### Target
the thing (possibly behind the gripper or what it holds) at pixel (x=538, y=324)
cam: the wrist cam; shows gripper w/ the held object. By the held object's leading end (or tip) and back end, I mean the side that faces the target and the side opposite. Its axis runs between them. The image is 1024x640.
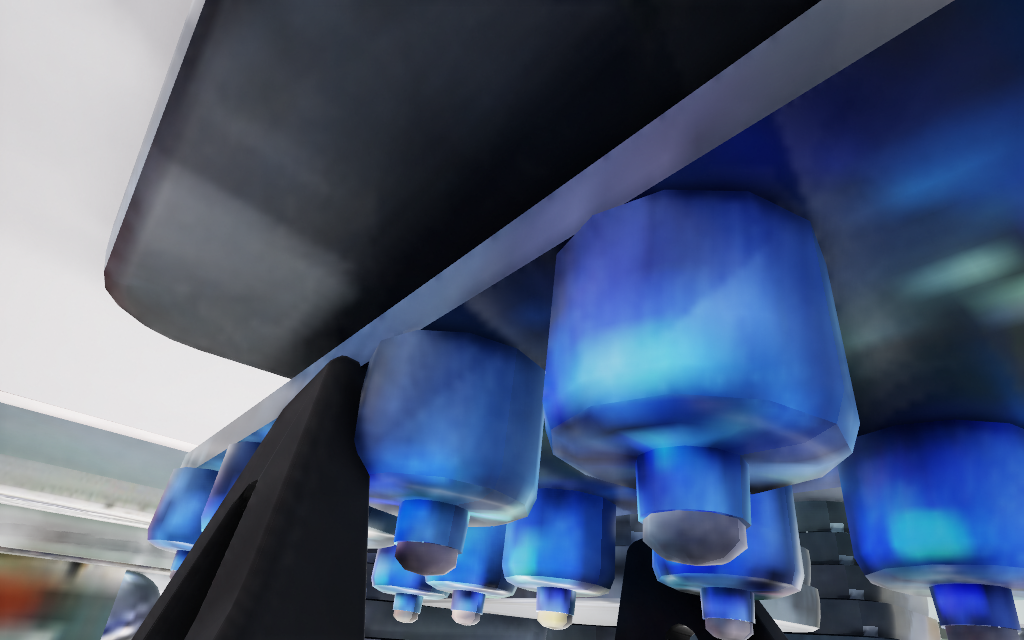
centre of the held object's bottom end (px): (537, 418)
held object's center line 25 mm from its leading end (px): (519, 601)
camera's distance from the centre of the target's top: 9.4 cm
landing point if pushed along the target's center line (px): (541, 324)

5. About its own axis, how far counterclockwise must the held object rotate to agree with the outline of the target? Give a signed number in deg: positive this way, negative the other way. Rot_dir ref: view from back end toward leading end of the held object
0

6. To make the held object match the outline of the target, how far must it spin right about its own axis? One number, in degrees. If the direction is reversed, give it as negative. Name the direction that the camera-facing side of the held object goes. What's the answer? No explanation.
0

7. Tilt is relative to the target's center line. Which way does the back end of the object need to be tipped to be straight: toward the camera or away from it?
The back end needs to be tipped away from the camera.

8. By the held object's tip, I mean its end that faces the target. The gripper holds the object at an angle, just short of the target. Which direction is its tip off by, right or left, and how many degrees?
Right, 3 degrees

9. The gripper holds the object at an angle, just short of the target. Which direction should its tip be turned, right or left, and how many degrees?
Left, 3 degrees

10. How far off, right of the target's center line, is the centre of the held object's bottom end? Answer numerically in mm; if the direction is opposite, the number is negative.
1

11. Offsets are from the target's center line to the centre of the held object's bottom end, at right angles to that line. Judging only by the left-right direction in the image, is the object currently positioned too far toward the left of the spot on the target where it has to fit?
No
